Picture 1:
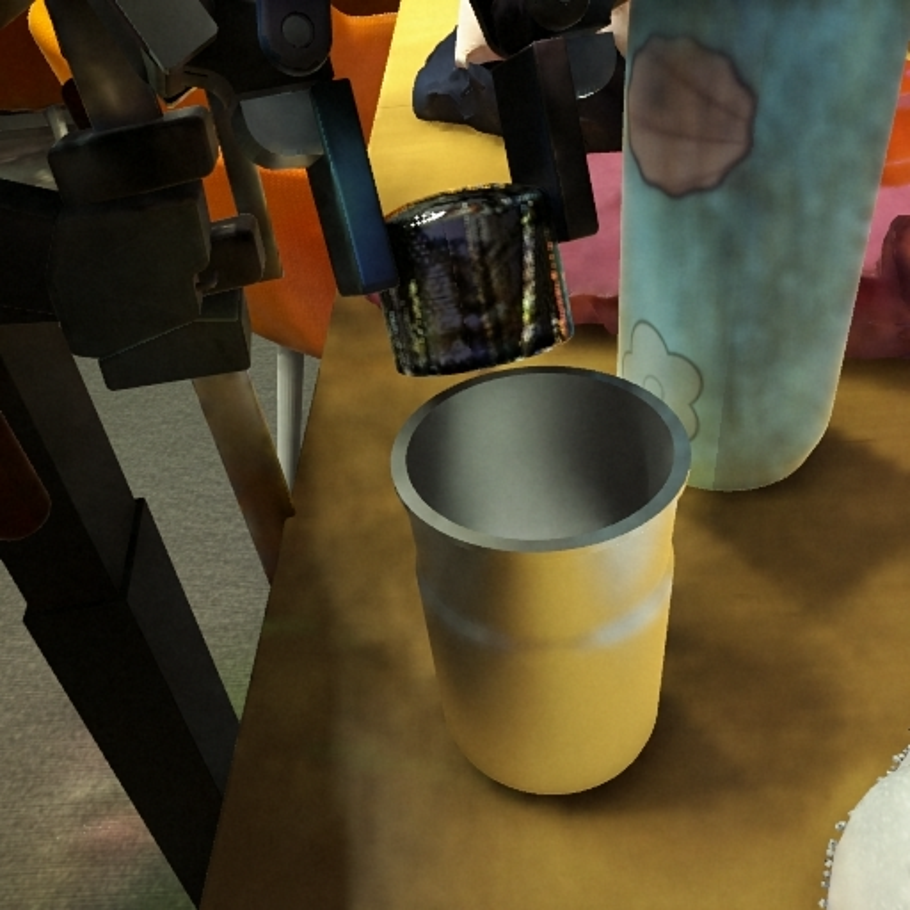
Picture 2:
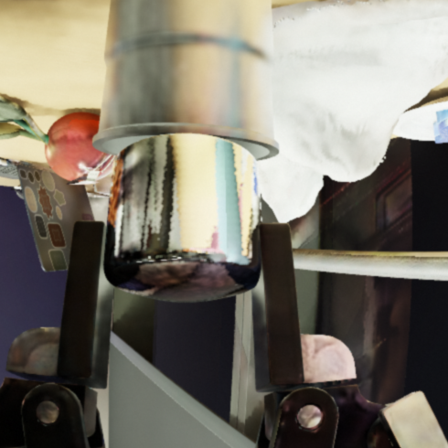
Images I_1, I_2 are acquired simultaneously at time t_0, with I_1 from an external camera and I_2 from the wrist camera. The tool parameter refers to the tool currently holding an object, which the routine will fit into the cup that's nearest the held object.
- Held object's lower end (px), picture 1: [485, 351]
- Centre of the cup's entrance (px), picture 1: [537, 448]
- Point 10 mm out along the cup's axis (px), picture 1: [535, 406]
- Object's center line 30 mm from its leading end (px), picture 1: [452, 205]
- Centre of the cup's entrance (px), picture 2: [185, 149]
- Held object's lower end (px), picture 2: [185, 171]
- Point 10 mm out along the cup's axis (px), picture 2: [184, 181]
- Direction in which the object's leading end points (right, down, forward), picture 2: [0.03, -0.81, 0.59]
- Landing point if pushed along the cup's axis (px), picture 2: [187, 135]
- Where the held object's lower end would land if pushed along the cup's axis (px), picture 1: [488, 389]
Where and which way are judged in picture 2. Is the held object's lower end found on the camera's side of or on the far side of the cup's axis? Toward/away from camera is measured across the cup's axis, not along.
Camera's side
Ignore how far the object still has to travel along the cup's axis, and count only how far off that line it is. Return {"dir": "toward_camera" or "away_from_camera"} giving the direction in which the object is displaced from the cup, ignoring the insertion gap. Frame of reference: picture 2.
{"dir": "toward_camera"}
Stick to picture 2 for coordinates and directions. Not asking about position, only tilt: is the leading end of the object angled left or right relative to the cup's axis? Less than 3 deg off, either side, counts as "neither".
neither
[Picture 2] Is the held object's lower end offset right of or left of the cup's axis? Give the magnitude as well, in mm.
0 mm
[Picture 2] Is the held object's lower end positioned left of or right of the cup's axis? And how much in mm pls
0 mm
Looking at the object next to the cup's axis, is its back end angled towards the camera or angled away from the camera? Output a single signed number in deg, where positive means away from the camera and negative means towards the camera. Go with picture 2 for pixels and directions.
-22
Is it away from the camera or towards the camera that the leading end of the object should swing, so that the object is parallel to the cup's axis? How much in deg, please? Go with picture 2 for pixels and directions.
Towards, 22 deg
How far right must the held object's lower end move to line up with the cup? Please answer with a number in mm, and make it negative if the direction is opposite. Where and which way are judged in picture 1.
9
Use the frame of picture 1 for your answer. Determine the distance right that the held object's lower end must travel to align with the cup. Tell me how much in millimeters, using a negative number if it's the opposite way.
9
